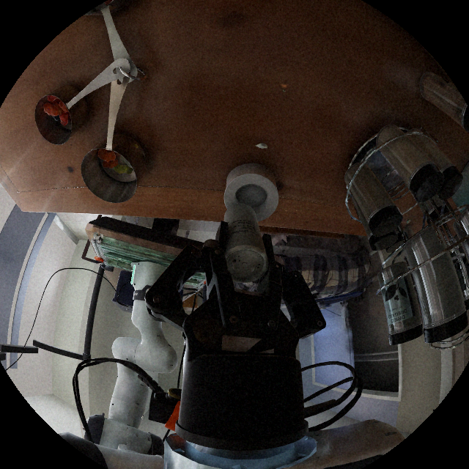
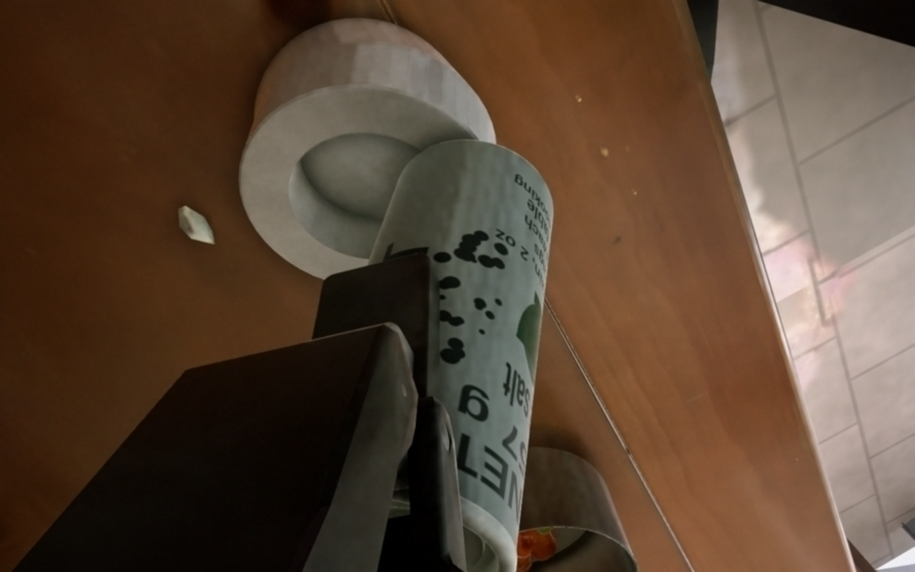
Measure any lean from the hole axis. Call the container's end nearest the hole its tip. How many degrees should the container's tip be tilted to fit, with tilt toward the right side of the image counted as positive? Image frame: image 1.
6°

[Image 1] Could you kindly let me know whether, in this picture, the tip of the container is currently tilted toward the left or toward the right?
The tip is tilted toward the left.

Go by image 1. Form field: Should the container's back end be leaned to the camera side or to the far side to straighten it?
The back end should be leaned 7° to the far side.

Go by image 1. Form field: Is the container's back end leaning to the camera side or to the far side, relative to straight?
The back end leans 7° to the camera side.

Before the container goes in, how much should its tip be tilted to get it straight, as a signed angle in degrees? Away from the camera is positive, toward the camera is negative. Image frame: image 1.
-7°

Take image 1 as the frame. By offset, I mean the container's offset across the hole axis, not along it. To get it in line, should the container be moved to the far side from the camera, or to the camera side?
To the camera side, 25 mm.

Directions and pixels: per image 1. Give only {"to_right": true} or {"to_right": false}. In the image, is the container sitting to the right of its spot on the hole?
{"to_right": false}
